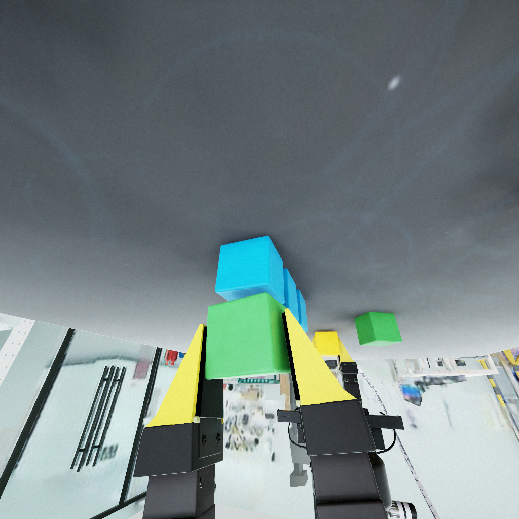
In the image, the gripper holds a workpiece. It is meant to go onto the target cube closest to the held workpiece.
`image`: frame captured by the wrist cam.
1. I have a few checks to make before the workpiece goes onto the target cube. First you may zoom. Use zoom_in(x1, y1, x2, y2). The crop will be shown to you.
zoom_in(150, 250, 340, 440)
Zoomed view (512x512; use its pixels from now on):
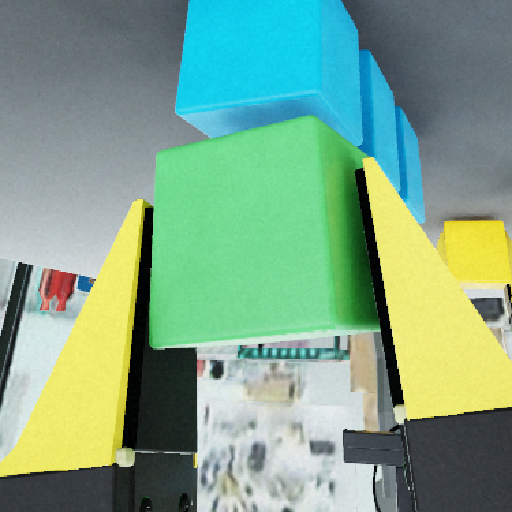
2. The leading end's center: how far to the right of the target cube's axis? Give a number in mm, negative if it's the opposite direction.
-0.3
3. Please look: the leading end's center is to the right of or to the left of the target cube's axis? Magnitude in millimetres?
left, 0.3 mm
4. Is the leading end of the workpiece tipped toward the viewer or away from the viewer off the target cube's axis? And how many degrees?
toward, 0.8 deg
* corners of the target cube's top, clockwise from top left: (171, 113), (320, 93), (364, 147), (238, 160)
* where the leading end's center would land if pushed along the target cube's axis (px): (273, 112)
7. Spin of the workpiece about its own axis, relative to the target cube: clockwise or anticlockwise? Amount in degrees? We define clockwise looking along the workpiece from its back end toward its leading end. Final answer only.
anticlockwise, 4.3 deg
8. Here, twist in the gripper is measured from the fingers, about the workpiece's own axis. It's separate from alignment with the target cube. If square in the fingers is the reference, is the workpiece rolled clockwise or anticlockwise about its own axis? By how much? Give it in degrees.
anticlockwise, 12.3 deg
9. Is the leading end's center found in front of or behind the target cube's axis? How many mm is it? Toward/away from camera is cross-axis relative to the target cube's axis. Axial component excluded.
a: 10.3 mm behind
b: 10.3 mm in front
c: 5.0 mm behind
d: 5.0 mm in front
b
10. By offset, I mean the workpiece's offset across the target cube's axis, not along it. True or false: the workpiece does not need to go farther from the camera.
False
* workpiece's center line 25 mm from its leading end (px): (280, 305)
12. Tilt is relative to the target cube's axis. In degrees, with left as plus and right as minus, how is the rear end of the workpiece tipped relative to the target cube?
-5.4°
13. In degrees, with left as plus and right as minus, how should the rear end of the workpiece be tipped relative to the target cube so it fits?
+5.4°
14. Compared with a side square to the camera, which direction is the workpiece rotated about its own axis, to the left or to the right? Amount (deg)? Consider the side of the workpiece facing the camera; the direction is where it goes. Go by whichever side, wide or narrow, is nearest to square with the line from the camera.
left, 25.9 deg
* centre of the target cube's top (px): (273, 131)
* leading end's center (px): (271, 154)
